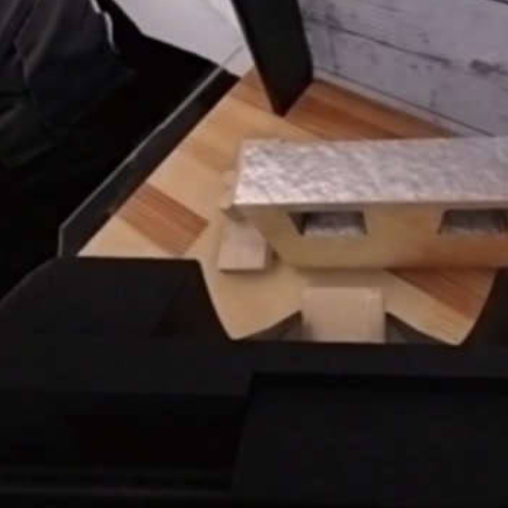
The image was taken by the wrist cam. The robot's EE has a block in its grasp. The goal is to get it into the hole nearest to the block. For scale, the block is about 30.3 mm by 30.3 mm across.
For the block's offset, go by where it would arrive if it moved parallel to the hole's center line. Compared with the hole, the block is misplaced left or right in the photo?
Right

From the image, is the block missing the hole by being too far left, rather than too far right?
No

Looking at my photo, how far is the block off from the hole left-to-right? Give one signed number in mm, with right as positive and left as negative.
+8.0 mm
